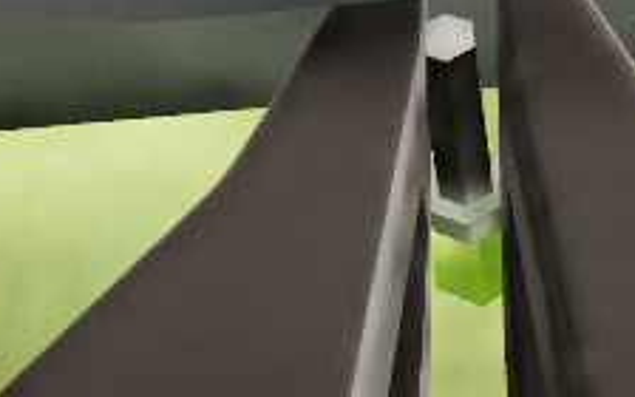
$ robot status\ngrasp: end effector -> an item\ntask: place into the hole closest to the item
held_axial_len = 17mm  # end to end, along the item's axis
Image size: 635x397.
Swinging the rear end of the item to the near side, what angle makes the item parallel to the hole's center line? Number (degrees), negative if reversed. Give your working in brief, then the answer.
Leading end at [469, 211]
10 mm back along its center line: [455, 109]
If it were straight, that would be at [458, 111]
The difference has a component of 1.9 px to the far side
At about 12.69 px/mm, that's 1.9 / 12.69 = 0.1 mm
Its rear end leans asin(0.1 / 10) = 1° that way, so its leading end points to the near side
Answer: 1
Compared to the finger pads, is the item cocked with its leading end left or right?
right
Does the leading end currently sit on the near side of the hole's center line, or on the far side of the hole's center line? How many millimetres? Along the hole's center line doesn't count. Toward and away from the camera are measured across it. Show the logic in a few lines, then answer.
Leading end at [469, 211], hole at [479, 262]
Gap along the axis ≈ 9.8 mm
Pushed straight in, it lands at [479, 300]
Its miss has a component of 37.8 px to the near side
Scale that way ≈ 12.44 px/mm
Offset = 37.8 / 12.44 = 3.0 mm
Answer: near side, 3.0 mm
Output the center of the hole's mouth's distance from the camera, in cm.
13.2 cm
